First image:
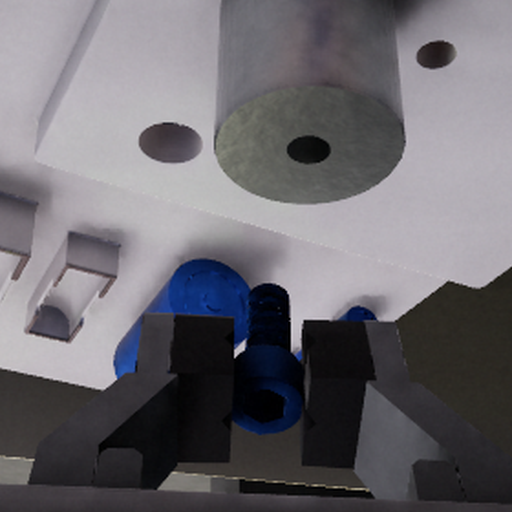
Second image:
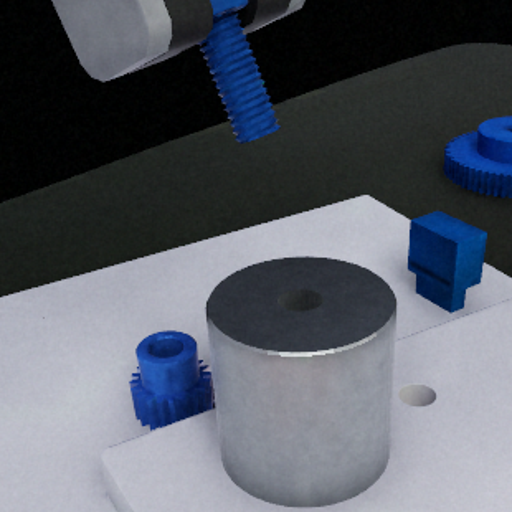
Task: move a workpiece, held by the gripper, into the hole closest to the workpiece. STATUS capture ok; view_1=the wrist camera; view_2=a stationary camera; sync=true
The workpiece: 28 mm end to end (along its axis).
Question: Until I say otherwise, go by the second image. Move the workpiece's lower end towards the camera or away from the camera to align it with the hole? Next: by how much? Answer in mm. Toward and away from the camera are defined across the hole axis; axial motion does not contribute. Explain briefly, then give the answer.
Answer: The second image: leading end at [259, 136], hole at [300, 300]
The first image: leading end at [268, 298], hole at [308, 150]
Let g be the gap along the axis, d the offset away from the second image's camera, and s the offset to the right in the second image
s ≈ -6.5 mm
In the second image it looks 28.3 mm out along the axis: 0.86 g + 0.51 d + 0.01 s = 28.3
In the first image it looks -7.9 mm across the axis (right is positive): 0.86 d + 0.52 s = -7.9
Solving: g = 36.1 mm, d = -5.3 mm
Final answer: Away, 5.3 mm
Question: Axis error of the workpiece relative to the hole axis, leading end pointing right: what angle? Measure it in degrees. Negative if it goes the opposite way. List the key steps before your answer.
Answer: Leading end at [259, 136]
10 mm back along its center line: [236, 79]
If it were straight, that would be at [256, 77]
The difference has a component of 19.8 px left
At about 5.99 px/mm, that's 19.8 / 5.99 = 3.3 mm
Its rear end leans asin(3.3 / 10) = 19° that way, so its leading end points right
Final answer: +19
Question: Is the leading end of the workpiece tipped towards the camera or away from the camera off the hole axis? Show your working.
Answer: If it were straight, the workpiece would be seen about 71° from end-on
It's seen about 85° from end-on
Its rear end leans 85 - 71 = 14° away from the camera, so its leading end points towards the camera
Final answer: Towards
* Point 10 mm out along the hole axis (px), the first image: [309, 190]
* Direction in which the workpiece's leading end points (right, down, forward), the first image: [0.07, -0.57, 0.82]
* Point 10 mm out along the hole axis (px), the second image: [299, 255]
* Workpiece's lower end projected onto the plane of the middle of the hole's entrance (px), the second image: [268, 315]
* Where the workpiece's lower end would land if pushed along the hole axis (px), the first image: [269, 142]
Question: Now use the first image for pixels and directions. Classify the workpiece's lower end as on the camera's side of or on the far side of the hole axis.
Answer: Camera's side
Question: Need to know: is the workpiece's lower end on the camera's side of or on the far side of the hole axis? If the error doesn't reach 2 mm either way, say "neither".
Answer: Camera's side
